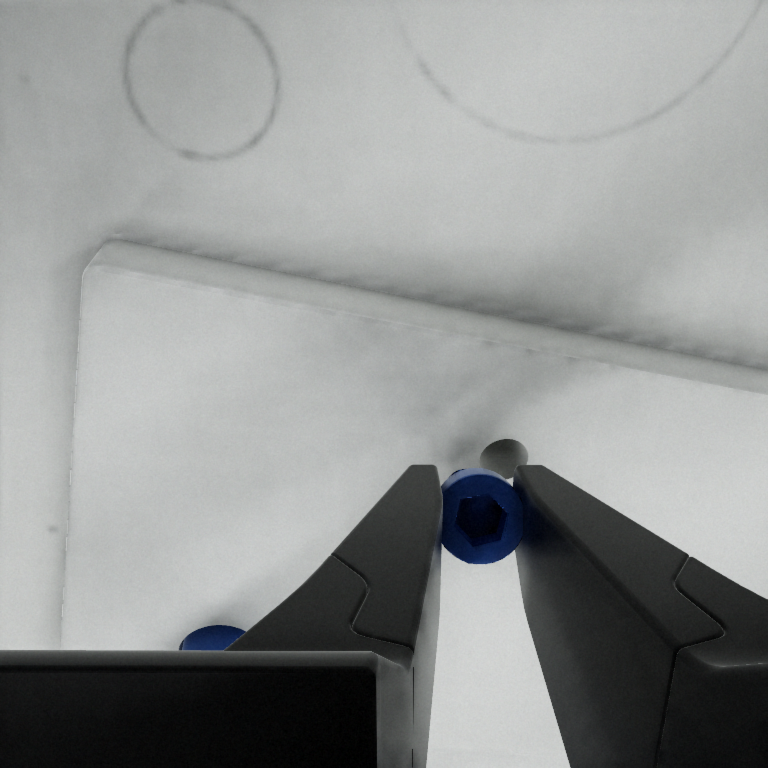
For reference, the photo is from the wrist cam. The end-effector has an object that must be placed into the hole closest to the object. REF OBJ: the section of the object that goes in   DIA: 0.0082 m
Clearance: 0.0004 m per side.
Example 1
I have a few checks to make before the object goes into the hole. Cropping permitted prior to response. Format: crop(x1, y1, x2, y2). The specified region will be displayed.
crop(380, 390, 640, 650)
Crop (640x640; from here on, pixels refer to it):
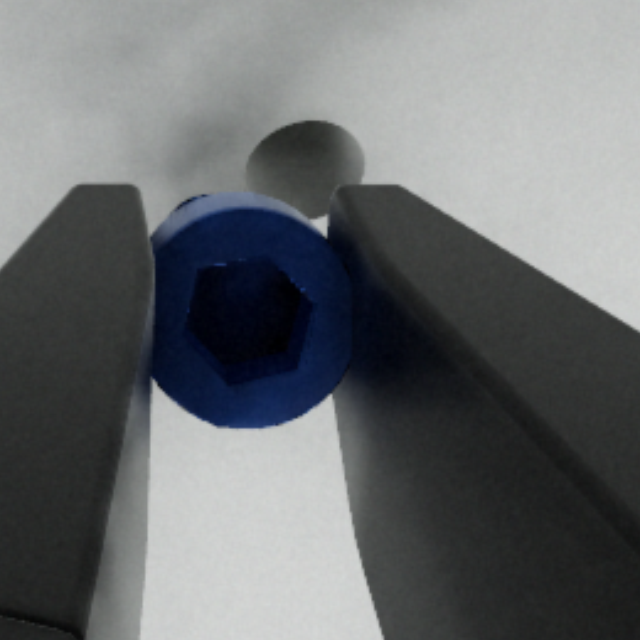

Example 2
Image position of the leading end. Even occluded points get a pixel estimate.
x=212, y=248

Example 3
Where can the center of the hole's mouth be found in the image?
x=305, y=172

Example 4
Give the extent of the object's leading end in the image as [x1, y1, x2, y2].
[156, 192, 268, 304]

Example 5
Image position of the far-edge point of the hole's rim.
x=320, y=218

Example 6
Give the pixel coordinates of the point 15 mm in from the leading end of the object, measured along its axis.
x=228, y=280

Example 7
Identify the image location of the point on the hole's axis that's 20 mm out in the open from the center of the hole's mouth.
x=376, y=349

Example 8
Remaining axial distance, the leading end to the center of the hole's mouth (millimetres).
5.5 mm

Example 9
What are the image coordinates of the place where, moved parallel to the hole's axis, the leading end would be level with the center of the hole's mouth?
x=198, y=203

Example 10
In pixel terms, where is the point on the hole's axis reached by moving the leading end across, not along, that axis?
x=322, y=216

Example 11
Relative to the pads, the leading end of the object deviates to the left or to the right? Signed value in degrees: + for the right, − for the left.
2

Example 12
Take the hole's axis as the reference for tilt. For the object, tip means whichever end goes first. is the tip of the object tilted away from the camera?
yes

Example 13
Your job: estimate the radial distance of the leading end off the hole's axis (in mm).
8.3
